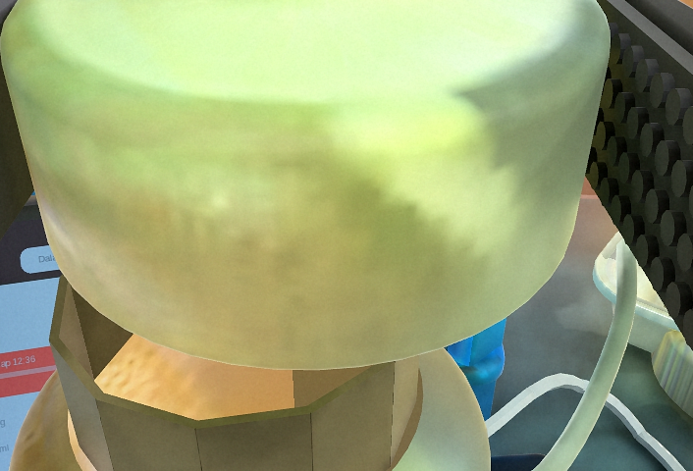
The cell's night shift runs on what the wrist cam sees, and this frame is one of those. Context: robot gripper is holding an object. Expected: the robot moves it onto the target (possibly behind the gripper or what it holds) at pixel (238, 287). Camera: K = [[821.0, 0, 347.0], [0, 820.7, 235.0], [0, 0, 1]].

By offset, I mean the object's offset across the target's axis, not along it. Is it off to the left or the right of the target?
right
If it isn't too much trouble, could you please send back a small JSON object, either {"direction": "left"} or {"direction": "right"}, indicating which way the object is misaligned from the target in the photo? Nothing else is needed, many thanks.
{"direction": "right"}
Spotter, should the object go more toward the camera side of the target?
No
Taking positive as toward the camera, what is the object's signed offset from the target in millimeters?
+14.1 mm
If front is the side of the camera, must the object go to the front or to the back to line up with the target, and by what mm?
To the back, 14.1 mm.
